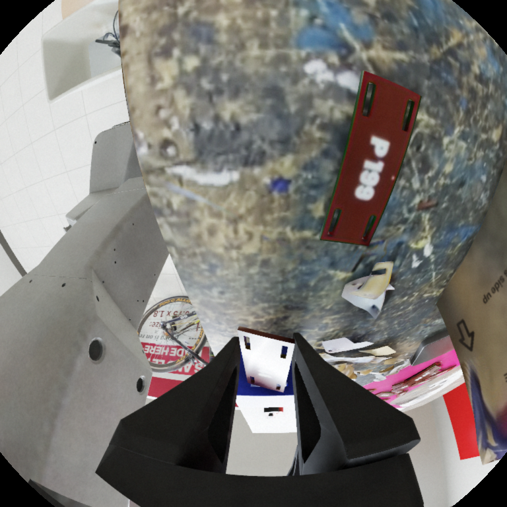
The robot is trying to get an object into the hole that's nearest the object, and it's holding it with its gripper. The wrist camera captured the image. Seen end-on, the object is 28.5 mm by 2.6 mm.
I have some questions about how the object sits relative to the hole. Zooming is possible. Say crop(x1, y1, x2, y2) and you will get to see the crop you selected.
crop(220, 310, 320, 410)
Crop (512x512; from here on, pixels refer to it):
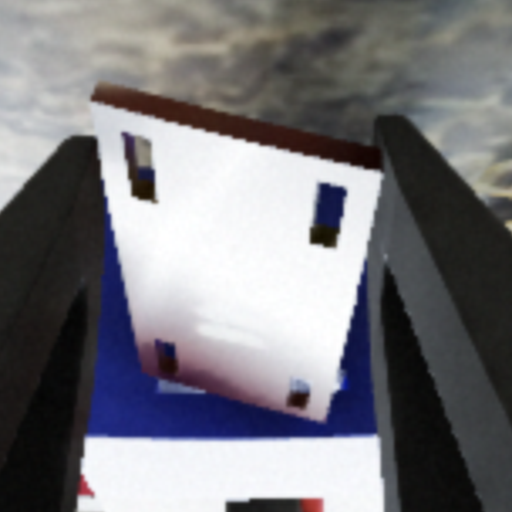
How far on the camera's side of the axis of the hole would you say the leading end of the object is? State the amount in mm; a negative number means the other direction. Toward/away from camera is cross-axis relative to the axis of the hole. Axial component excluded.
+2.4
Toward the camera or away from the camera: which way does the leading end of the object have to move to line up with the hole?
away
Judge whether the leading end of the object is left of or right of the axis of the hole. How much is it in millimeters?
left, 2.6 mm
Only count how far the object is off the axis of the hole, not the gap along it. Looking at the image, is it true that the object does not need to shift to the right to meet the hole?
No
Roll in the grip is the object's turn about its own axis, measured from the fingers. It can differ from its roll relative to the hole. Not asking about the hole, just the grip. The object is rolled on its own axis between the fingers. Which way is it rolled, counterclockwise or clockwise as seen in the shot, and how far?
Clockwise, 16.1°
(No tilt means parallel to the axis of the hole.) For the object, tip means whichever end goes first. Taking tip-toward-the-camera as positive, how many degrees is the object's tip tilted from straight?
2.6 degrees
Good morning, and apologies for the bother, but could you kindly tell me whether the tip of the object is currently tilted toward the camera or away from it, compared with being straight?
Toward
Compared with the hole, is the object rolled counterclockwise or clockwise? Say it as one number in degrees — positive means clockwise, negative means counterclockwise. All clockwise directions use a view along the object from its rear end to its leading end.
+17.1
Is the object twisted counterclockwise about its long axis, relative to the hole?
no
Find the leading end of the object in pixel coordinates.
(235, 391)
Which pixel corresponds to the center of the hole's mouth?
(252, 382)
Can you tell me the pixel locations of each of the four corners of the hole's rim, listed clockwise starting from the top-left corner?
(157, 372), (346, 370), (347, 389), (156, 392)
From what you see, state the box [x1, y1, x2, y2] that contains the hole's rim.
[156, 370, 347, 392]
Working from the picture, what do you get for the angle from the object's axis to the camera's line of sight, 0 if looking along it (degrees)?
18.1°
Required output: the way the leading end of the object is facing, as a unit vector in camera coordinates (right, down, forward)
[0.04, 0.79, 0.61]
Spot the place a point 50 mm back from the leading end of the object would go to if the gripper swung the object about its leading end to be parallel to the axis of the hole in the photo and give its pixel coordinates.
(240, 277)
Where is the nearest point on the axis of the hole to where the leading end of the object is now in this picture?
(253, 378)
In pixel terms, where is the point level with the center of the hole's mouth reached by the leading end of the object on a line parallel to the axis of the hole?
(234, 395)
